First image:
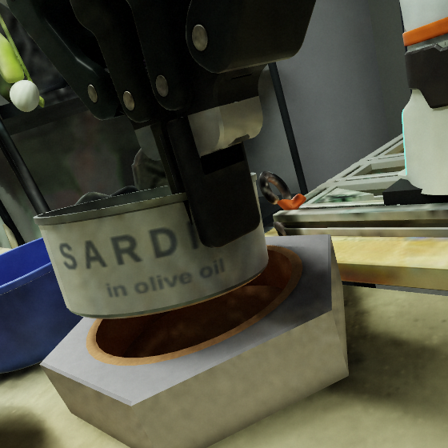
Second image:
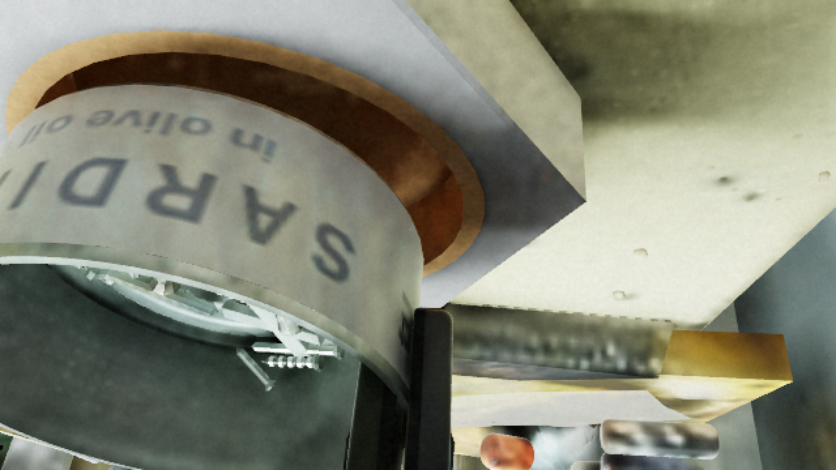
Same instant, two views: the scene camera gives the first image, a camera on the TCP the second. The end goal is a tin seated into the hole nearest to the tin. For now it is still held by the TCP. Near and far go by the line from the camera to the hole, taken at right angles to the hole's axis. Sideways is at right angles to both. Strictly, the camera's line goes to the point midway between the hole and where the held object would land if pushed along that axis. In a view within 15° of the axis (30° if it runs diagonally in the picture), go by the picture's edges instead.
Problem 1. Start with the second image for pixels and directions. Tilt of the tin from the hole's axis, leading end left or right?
Right
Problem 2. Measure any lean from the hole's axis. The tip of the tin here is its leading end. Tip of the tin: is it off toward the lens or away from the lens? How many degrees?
Away from the lens, 10°
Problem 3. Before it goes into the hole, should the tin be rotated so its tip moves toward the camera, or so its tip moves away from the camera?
It should be rotated so its tip moves toward the camera.
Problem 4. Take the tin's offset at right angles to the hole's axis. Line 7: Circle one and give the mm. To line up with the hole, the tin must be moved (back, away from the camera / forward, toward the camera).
Forward, toward the camera, 6 mm
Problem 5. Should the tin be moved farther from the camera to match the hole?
No
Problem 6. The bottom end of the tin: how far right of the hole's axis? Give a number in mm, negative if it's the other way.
-5
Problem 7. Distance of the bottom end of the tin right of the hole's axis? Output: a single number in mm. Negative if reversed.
-5
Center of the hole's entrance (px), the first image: (192, 294)
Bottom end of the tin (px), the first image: (170, 280)
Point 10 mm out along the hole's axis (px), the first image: (183, 272)
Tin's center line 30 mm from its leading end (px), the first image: (152, 206)
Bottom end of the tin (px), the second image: (224, 242)
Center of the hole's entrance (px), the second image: (259, 202)
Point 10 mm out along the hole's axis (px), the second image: (249, 245)
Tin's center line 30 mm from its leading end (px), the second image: (178, 378)
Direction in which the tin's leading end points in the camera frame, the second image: [0.08, -0.78, 0.62]
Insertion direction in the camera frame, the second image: [0.08, -0.88, 0.47]
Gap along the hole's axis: 8 mm
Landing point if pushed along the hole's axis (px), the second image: (233, 209)
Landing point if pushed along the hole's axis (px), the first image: (177, 296)
